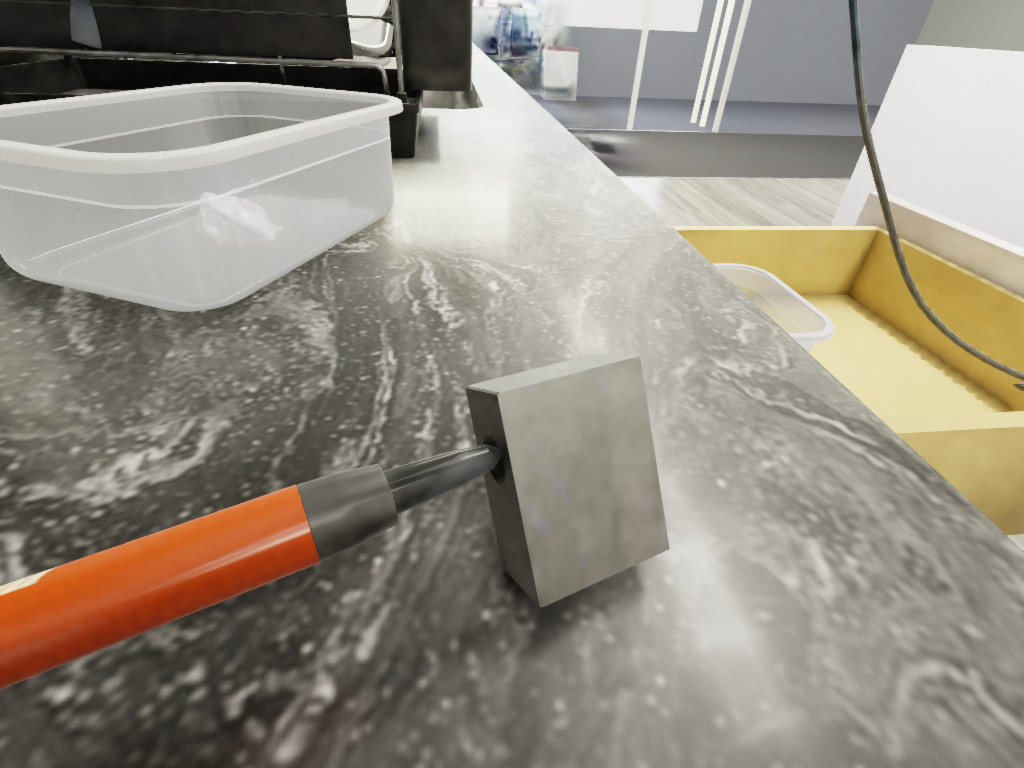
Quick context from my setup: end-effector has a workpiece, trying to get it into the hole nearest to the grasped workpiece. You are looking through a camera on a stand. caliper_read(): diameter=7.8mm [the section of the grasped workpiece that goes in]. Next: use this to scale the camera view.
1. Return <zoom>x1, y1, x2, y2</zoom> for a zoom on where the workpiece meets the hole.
<zoom>340, 370, 530, 560</zoom>
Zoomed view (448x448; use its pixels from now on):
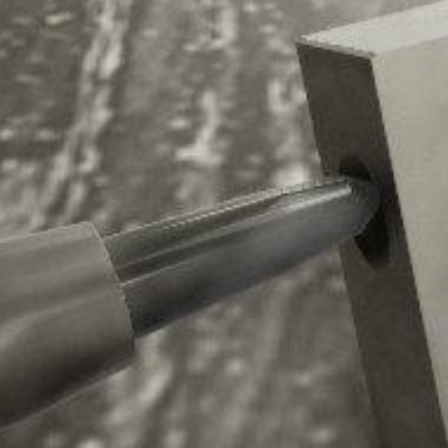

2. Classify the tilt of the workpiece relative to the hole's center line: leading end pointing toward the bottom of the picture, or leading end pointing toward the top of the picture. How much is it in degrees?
Up, 3°

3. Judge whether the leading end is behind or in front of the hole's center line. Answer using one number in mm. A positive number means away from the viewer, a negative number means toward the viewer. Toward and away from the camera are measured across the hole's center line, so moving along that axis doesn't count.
-4.7

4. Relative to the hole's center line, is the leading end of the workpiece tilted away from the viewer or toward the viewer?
Away

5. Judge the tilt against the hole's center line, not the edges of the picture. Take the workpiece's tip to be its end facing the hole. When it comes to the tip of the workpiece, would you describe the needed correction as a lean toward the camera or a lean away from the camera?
Toward

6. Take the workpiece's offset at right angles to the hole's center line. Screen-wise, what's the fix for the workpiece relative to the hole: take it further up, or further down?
Take it further down on the screen.
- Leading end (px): [375, 194]
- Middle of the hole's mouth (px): [363, 211]
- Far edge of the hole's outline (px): [345, 216]
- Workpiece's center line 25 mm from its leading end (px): [84, 302]
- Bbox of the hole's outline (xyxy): [338, 151, 389, 271]
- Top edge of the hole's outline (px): [345, 151]
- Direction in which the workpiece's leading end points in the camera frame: [0.86, -0.26, 0.43]
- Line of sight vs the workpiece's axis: 68°

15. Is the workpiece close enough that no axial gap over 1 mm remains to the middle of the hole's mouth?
Yes
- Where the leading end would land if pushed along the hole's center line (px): [375, 194]
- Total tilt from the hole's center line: 4°
